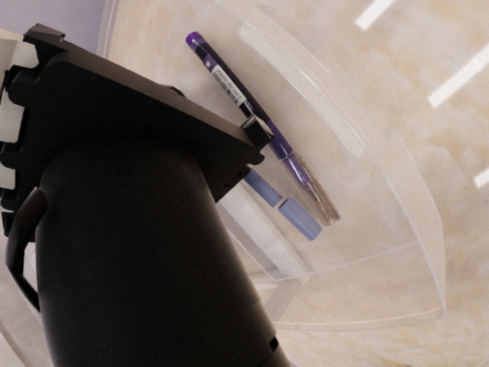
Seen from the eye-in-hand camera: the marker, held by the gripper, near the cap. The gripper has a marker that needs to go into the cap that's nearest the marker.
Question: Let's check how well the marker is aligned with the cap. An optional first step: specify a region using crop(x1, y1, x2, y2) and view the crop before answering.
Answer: crop(210, 150, 310, 250)
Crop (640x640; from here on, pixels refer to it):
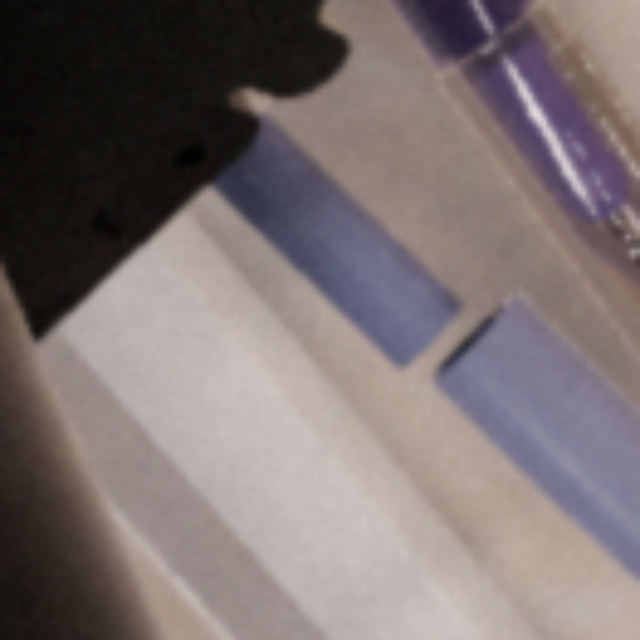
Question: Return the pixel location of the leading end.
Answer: (432, 337)
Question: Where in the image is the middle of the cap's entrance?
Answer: (470, 339)
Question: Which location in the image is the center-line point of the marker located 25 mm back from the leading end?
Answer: (250, 160)
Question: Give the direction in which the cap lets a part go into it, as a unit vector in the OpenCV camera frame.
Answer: [0.71, 0.70, -0.11]
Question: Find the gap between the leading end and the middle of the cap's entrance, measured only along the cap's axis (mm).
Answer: 2.9 mm
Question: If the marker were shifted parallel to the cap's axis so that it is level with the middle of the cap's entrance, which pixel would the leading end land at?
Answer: (453, 358)
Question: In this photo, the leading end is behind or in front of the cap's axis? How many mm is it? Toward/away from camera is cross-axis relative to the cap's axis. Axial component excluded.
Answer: Can't tell exactly from this view: somewhere between 10.0 mm in front and 18.0 mm behind. A closer look or another angle would help.
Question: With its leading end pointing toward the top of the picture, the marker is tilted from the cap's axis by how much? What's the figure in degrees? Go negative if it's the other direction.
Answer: 0
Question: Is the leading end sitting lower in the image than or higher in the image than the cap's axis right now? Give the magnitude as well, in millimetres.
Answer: lower, 2.4 mm
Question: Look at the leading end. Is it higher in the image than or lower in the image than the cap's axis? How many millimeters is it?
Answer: lower, 2.4 mm
